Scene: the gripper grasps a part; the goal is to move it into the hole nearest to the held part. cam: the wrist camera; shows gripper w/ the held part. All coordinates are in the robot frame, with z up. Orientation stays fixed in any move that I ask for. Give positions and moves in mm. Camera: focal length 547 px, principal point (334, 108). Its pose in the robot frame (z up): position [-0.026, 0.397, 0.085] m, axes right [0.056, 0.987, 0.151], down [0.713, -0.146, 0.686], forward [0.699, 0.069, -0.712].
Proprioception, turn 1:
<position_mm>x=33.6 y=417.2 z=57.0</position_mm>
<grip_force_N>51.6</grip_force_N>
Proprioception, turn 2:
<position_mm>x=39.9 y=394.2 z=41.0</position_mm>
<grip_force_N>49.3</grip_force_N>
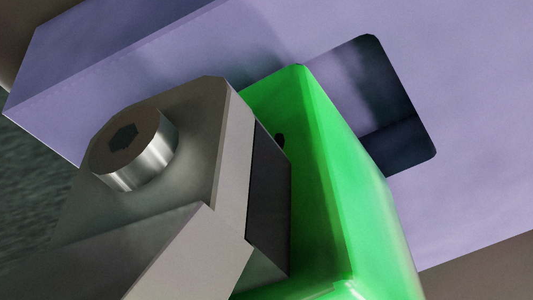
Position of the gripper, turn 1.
x=33.6 y=417.2 z=57.0

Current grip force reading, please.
49.3 N

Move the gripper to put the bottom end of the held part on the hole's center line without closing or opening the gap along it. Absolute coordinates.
x=41.7 y=404.4 z=41.0
